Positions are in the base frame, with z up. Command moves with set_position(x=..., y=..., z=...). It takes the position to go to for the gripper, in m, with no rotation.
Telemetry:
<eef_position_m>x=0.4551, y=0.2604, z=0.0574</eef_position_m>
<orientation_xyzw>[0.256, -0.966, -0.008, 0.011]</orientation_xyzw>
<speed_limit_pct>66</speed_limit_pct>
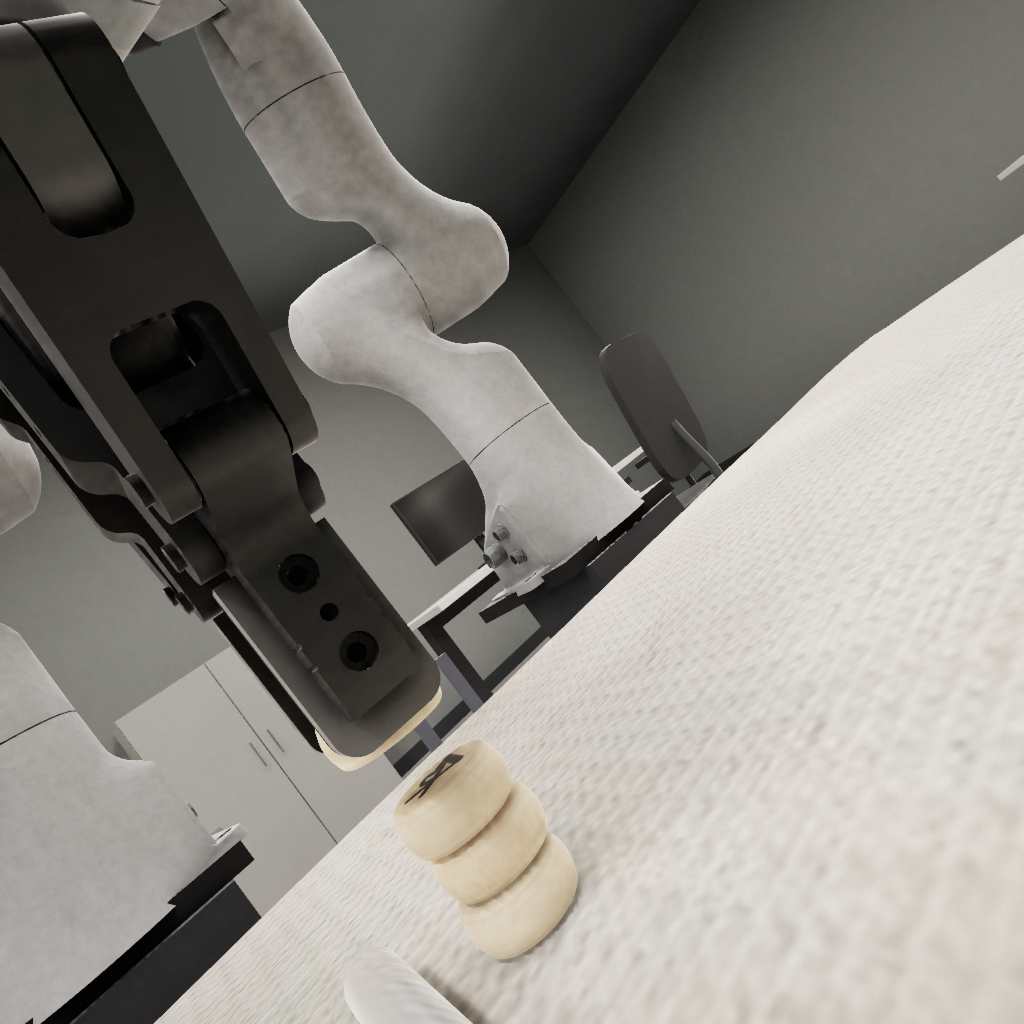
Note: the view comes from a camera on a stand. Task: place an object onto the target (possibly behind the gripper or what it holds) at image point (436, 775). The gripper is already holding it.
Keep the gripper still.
set_position(x=0.4551, y=0.2604, z=0.0574)
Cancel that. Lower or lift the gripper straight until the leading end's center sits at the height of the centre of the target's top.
set_position(x=0.4551, y=0.2604, z=0.0448)
